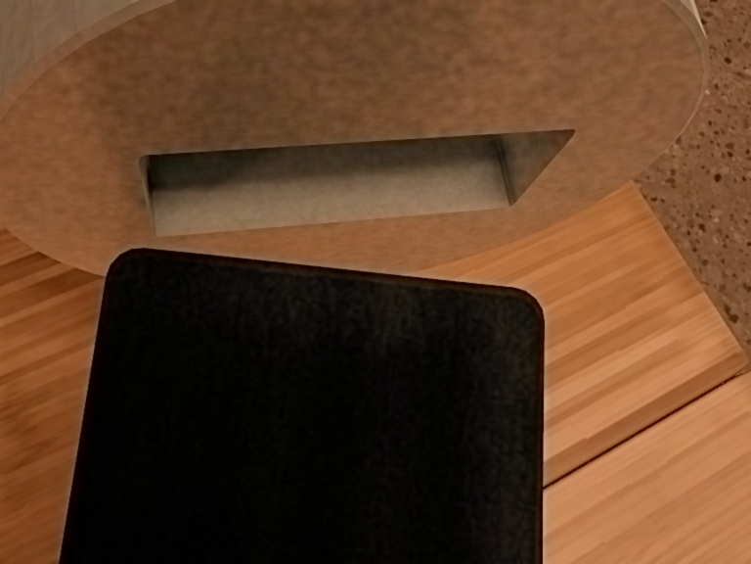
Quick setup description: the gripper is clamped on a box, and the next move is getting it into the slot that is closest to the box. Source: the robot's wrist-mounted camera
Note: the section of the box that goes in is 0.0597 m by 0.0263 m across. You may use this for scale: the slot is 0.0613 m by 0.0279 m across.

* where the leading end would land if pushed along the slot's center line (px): (313, 203)
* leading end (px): (326, 286)
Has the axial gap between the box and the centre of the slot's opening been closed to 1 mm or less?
no
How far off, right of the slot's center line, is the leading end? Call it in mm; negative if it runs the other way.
-7
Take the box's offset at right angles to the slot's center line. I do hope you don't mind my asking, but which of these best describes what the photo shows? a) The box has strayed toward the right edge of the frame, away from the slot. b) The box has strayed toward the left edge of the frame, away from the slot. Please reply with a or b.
b
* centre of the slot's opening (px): (355, 185)
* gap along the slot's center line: 14 mm
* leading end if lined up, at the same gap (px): (370, 270)
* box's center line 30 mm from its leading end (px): (308, 491)
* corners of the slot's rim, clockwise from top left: (136, 155), (579, 128), (511, 207), (153, 237)
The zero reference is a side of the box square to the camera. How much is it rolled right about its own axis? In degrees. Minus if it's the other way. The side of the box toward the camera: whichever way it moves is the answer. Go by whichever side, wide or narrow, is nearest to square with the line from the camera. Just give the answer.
2
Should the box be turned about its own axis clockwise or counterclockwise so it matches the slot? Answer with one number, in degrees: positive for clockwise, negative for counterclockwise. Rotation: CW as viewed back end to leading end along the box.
5
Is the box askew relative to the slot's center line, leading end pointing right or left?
right
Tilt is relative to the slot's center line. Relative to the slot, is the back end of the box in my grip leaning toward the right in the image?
No
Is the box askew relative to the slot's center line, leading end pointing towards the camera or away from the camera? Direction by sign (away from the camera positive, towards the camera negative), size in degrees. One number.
-1
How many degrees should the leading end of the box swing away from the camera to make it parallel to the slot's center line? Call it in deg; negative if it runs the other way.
1
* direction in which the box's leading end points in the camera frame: [0.07, -0.96, 0.27]
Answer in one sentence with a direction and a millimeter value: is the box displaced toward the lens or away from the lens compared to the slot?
It is displaced 4 mm away from the lens.
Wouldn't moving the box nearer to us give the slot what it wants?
Yes
